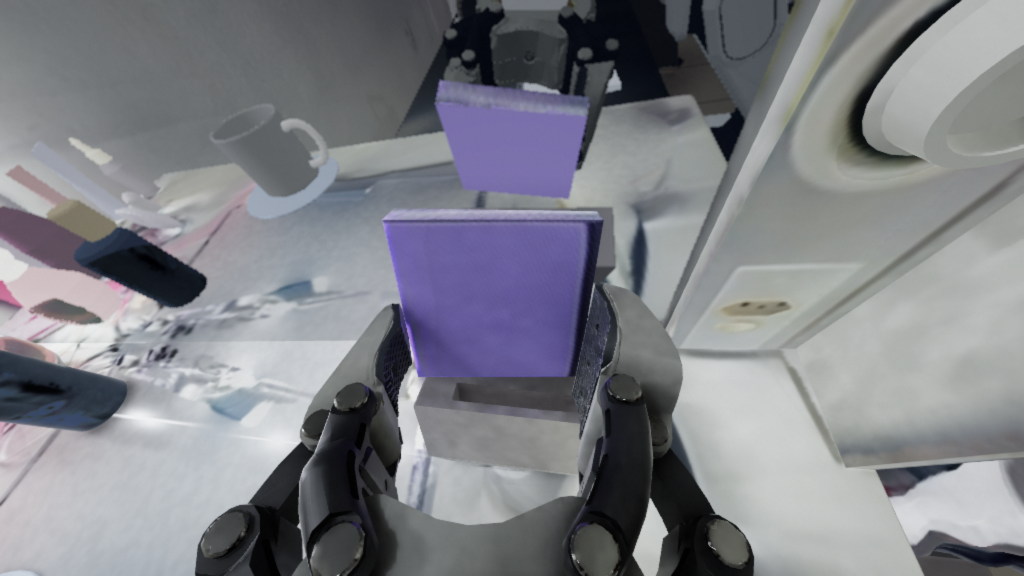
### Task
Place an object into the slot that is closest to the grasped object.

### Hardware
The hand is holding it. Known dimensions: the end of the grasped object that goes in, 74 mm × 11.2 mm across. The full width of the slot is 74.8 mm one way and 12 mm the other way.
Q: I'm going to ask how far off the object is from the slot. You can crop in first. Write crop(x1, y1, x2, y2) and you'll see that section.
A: crop(320, 160, 650, 490)
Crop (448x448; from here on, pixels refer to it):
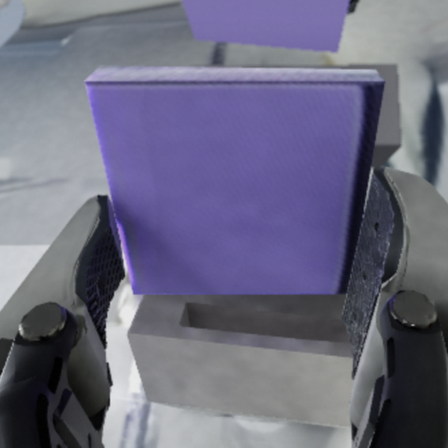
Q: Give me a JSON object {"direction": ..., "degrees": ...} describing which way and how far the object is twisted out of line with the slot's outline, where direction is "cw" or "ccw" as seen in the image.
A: {"direction": "ccw", "degrees": 7}
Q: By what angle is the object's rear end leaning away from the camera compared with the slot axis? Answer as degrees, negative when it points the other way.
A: 0
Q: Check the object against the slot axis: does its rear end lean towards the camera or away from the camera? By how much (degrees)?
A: 0 deg
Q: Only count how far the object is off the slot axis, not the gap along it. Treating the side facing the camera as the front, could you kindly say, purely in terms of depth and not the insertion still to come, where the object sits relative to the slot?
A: In front of it
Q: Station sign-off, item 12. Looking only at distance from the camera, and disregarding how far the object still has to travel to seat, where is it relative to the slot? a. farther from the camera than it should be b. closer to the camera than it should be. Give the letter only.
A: b
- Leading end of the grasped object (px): (241, 284)
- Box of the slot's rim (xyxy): [181, 302, 362, 344]
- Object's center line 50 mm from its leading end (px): (239, 168)
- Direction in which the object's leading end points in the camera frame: [-0.01, 0.81, 0.58]
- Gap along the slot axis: 34.1 mm
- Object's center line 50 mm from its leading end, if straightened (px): (237, 168)
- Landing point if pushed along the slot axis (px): (244, 341)
